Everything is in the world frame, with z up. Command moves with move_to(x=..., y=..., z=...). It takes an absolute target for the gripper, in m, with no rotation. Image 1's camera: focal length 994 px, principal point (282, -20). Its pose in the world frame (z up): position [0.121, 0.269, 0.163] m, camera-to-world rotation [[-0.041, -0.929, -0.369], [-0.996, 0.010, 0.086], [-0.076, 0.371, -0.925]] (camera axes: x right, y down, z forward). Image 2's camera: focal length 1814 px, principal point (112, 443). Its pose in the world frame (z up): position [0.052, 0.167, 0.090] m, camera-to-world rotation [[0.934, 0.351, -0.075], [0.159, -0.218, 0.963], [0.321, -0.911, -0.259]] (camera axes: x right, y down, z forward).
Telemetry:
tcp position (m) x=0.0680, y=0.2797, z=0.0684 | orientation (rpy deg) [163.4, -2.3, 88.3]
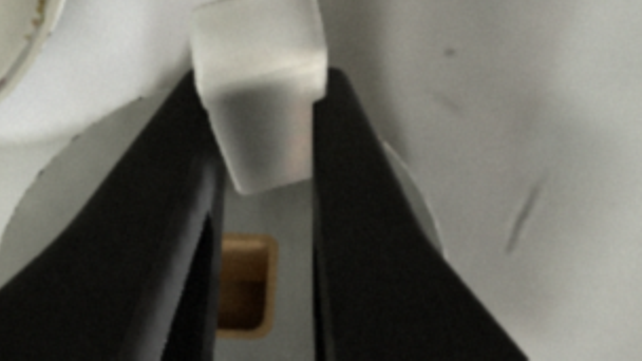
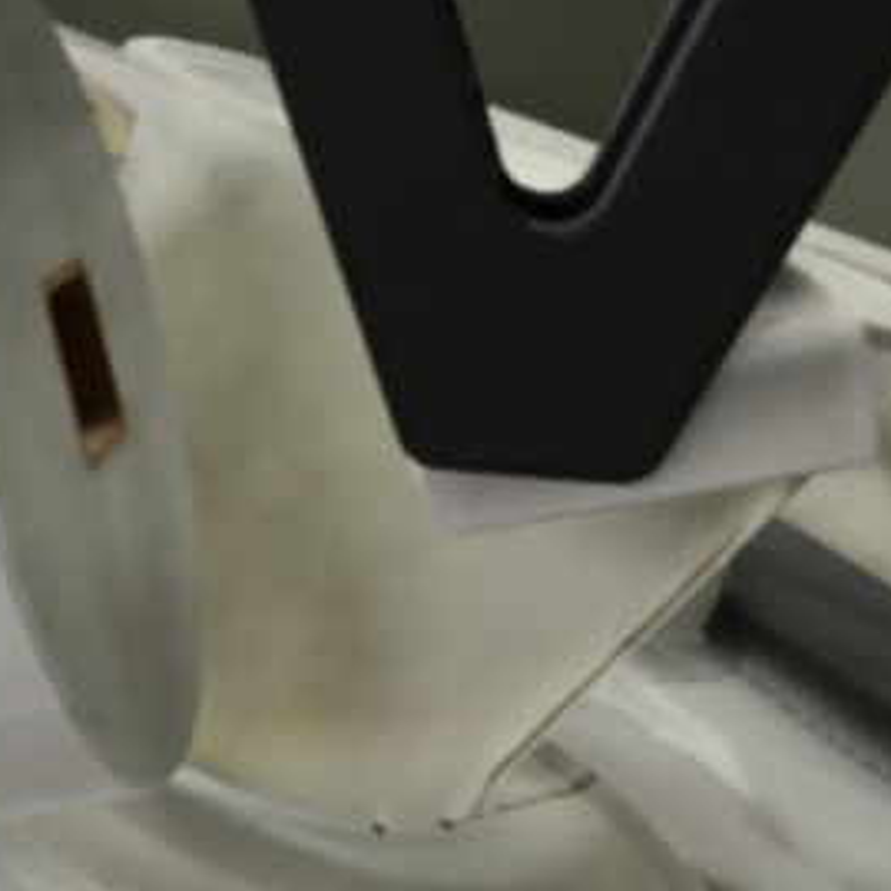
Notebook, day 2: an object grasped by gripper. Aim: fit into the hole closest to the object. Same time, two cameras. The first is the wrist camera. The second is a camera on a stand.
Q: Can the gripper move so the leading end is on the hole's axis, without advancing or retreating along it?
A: move_to(x=0.0634, y=0.2875, z=0.0757)

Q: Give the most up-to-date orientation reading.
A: [163.4, -2.3, 88.3]
